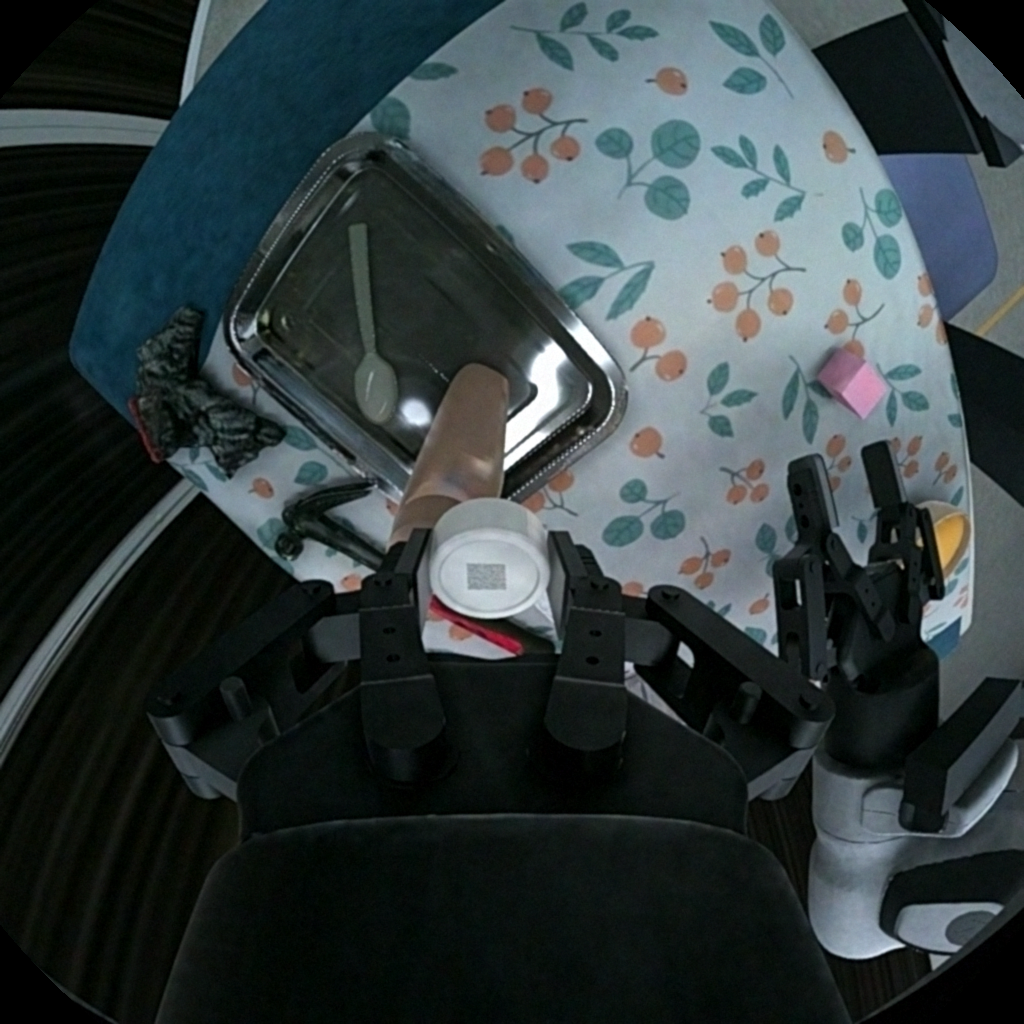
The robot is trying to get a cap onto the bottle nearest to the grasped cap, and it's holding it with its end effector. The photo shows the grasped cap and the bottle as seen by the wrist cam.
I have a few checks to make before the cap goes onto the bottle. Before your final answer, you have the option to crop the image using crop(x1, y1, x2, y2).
crop(330, 360, 640, 670)
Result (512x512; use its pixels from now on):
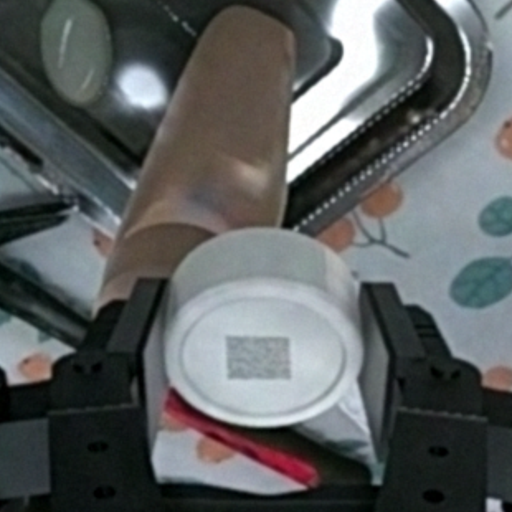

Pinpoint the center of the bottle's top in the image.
(168, 330)

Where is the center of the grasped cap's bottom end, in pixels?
(262, 305)

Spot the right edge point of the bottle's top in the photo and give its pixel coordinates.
(247, 343)

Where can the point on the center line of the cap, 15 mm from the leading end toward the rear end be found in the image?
(262, 352)

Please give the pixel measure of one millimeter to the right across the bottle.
4.3

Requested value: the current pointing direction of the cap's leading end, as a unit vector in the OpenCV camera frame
[-0.04, -0.58, 0.81]

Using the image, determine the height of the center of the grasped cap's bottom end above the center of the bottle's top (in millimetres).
3.6 mm

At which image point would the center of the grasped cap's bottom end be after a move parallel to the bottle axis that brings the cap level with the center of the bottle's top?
(263, 295)

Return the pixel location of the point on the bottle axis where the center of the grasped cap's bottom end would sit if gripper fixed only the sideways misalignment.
(166, 340)

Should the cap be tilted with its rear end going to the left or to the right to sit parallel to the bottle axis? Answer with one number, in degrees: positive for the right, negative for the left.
-3

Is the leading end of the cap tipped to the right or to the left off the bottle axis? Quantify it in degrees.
left, 3 degrees

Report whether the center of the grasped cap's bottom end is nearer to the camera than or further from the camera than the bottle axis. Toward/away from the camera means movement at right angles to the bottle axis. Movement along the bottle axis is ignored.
nearer

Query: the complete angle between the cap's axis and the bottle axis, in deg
3 degrees
